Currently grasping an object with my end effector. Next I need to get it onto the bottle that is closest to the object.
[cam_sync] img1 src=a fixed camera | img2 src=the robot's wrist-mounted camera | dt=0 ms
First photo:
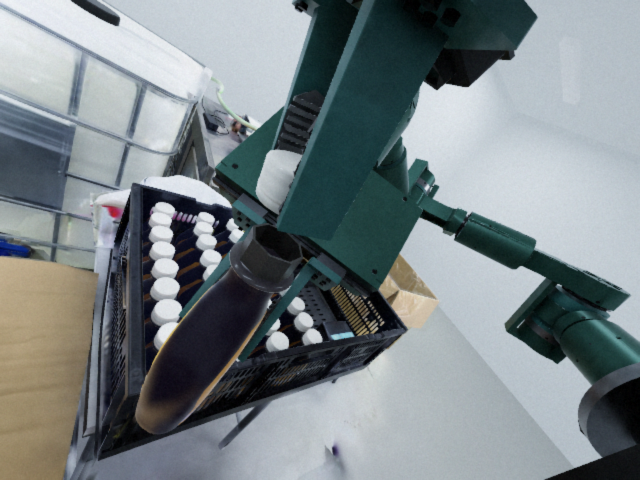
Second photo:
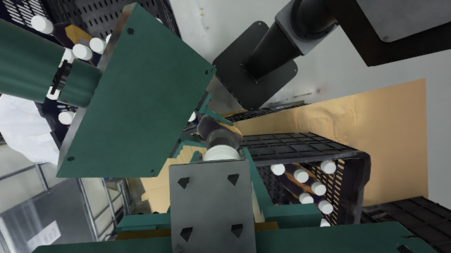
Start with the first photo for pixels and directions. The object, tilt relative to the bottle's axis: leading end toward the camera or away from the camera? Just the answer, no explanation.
away

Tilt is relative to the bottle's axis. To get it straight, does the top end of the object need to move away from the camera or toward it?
Away

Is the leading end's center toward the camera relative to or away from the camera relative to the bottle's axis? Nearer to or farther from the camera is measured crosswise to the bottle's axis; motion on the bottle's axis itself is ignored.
toward

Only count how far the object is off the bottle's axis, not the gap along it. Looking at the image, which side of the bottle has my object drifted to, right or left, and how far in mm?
Left, 5.0 mm

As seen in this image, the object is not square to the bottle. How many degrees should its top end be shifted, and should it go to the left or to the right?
11 degrees, to the right
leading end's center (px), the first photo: [293, 202]
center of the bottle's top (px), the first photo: [278, 242]
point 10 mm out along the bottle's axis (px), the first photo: [288, 228]
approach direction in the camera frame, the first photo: [-0.56, 0.73, 0.40]
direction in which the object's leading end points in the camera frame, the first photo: [-0.38, 0.78, 0.49]
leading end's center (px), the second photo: [221, 160]
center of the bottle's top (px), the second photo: [221, 148]
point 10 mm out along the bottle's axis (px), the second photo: [221, 151]
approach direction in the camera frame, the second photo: [-0.04, -0.16, 0.99]
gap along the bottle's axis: 24.0 mm
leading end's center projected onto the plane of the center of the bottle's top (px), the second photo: [221, 152]
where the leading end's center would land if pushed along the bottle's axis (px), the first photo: [269, 238]
